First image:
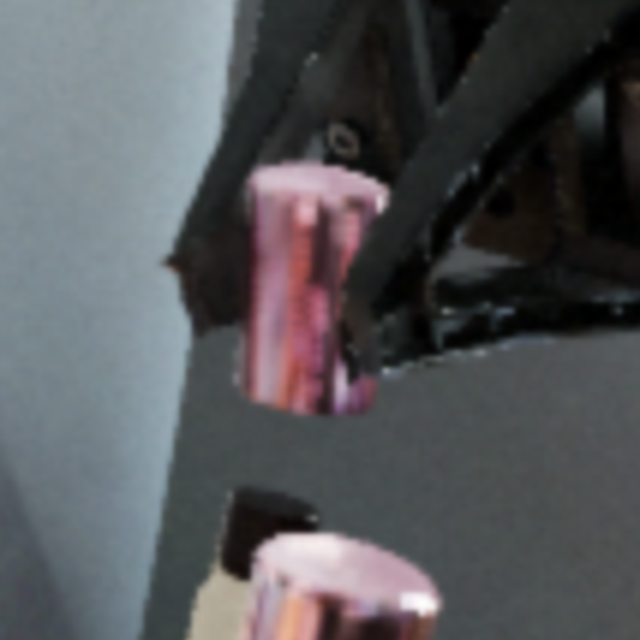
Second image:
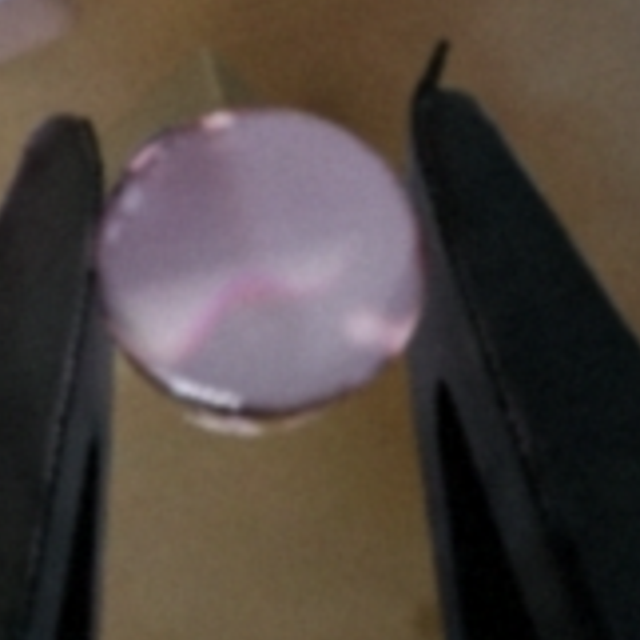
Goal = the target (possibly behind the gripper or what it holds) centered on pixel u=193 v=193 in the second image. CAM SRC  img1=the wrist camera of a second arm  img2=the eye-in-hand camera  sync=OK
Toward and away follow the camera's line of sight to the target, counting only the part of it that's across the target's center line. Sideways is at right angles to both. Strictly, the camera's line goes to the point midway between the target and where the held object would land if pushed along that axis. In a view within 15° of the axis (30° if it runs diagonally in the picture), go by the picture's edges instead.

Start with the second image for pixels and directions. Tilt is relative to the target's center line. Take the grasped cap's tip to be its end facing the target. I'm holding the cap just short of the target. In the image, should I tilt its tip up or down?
Up

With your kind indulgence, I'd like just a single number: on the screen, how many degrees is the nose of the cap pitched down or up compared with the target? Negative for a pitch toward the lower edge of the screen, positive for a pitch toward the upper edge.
-9°

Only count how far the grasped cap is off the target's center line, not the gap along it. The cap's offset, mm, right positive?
4.8 mm

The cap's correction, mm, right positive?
-4.8 mm

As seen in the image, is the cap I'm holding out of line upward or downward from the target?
downward
